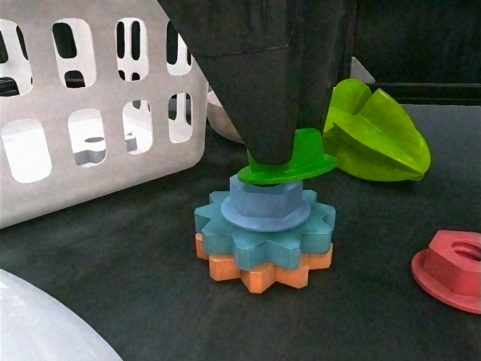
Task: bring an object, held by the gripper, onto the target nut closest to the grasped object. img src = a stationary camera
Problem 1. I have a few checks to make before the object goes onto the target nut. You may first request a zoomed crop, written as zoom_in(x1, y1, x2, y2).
zoom_in(200, 90, 400, 290)
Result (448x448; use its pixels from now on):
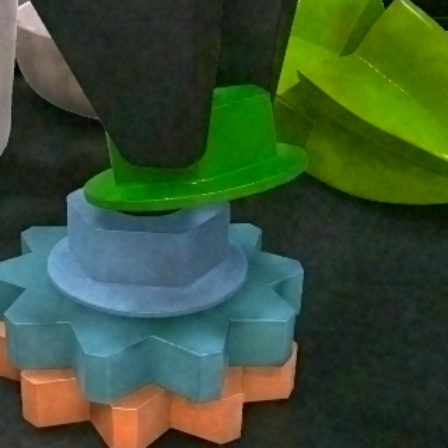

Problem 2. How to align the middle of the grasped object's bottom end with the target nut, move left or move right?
Left

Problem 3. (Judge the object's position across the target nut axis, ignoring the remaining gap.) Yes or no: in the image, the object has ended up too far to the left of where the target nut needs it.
No

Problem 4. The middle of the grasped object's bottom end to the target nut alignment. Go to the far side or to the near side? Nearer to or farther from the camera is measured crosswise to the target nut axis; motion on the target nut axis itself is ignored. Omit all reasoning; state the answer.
Far side

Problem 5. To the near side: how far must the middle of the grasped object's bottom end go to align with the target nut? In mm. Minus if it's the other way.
-6

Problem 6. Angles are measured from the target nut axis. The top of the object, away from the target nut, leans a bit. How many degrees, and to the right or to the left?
10° to the left

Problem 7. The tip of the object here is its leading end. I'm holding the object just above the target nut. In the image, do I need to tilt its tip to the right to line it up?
No

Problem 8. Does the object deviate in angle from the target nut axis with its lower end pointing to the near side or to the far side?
Near side

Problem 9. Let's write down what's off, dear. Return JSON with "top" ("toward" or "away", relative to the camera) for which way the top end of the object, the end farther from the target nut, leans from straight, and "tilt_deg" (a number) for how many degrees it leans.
{"top": "away", "tilt_deg": 9}
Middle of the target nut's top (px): (147, 199)
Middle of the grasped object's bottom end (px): (194, 180)
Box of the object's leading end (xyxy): [85, 153, 308, 214]
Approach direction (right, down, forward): [0.02, 0.91, 0.40]
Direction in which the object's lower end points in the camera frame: [0.18, 0.96, 0.23]
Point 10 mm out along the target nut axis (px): (148, 142)
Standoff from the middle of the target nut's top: 6 mm
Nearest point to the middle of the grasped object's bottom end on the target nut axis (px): (148, 165)
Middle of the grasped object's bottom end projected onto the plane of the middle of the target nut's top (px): (193, 216)
